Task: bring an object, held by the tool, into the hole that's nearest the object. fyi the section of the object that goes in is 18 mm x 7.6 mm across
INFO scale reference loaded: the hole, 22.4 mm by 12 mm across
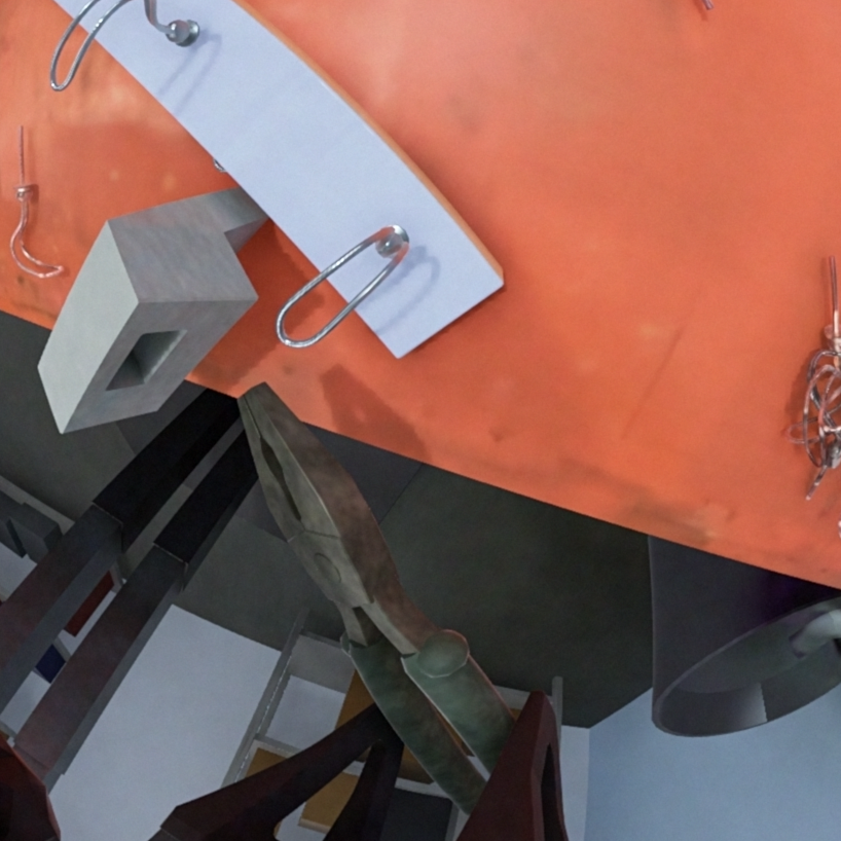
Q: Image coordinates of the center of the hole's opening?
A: [144, 361]

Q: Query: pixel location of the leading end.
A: [250, 389]

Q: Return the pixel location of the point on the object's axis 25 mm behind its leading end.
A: [302, 486]

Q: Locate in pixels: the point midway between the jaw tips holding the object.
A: [465, 705]

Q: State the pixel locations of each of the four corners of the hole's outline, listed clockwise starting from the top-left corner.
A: [142, 333], [188, 329], [145, 383], [103, 391]

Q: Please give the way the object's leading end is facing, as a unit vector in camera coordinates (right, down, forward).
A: [-0.47, -0.88, -0.05]

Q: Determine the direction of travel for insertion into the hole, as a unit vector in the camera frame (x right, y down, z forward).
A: [-0.50, -0.86, 0.12]

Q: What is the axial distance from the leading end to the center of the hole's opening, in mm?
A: 15.2

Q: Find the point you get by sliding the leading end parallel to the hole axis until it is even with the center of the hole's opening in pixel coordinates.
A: [222, 334]

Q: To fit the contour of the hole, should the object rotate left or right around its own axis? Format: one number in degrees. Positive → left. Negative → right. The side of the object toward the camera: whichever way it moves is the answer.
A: -18

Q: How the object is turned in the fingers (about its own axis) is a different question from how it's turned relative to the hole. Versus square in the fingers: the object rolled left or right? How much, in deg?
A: 17 degrees left

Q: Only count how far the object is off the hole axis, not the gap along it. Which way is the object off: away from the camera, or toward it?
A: away

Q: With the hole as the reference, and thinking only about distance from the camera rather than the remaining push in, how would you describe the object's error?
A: Further from the camera than the target

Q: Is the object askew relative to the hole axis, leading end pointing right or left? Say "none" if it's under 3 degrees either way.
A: none

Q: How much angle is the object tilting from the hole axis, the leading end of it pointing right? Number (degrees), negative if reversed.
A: -1

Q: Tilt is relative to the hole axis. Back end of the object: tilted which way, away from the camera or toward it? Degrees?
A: Away from the camera, 10°

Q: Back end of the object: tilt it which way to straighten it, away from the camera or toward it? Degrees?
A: Toward the camera, 10°

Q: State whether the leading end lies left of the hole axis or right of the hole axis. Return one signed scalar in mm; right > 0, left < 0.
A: 18.8

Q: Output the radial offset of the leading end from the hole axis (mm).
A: 19.9
